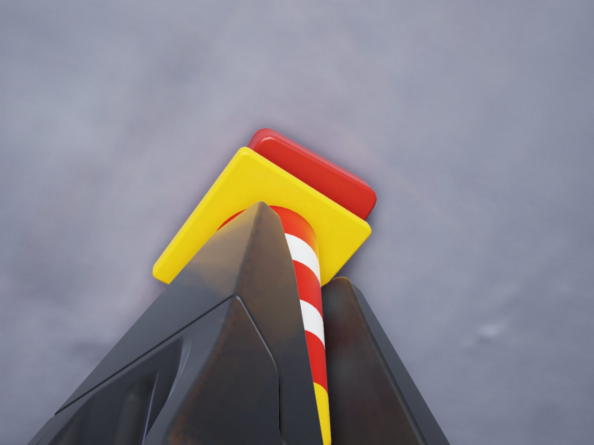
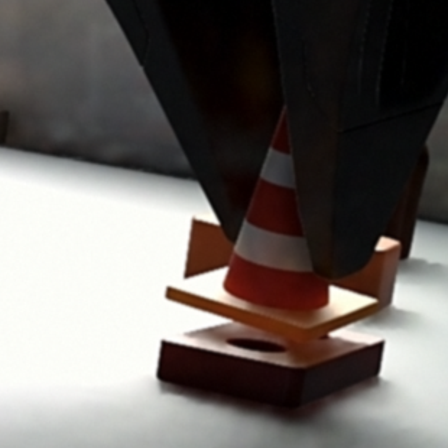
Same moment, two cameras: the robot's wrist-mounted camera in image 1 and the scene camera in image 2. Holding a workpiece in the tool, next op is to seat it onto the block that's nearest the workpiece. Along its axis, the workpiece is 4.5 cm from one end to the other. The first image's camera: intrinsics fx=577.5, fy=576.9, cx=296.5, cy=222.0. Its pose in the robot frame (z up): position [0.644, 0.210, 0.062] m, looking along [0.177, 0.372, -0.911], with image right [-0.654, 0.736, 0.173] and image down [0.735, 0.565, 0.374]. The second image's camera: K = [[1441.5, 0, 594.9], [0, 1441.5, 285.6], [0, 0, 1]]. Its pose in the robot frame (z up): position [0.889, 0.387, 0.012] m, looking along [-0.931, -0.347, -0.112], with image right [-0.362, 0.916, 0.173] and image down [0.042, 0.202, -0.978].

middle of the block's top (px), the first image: (266, 261)
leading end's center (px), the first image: (262, 245)
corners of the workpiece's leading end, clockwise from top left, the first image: (242, 143), (370, 224), (278, 330), (150, 268)
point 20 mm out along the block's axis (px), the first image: (282, 317)
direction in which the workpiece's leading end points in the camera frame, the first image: [-0.17, -0.49, 0.85]
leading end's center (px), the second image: (274, 306)
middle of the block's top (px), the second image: (280, 338)
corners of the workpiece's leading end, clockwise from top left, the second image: (161, 299), (246, 273), (378, 313), (305, 344)
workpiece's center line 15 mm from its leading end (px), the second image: (287, 226)
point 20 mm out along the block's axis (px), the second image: (297, 226)
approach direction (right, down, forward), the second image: [-0.17, 0.98, 0.11]
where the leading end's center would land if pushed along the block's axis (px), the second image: (270, 331)
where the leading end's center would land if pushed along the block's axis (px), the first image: (259, 235)
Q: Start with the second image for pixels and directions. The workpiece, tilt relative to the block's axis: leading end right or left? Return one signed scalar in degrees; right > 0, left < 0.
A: -1.0
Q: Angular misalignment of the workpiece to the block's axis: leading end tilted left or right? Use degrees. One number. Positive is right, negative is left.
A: -1.0
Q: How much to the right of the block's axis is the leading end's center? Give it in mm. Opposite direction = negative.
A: -2
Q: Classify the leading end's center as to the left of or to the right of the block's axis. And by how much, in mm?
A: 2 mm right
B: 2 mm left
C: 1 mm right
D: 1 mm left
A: B
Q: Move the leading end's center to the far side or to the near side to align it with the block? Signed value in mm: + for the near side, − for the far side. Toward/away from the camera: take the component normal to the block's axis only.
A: 5
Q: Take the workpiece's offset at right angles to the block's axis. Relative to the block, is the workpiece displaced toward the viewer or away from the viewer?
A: Away from the viewer
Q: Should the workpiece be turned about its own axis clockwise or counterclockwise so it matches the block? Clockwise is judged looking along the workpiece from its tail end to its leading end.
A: counterclockwise
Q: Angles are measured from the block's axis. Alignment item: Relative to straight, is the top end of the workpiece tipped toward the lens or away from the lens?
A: The top end is tipped 7.6° toward the lens.
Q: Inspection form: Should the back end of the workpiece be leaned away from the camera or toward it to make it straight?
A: The back end should be leaned 7.6° away from the camera.
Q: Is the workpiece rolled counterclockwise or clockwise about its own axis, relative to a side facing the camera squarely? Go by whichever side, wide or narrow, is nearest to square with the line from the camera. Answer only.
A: clockwise
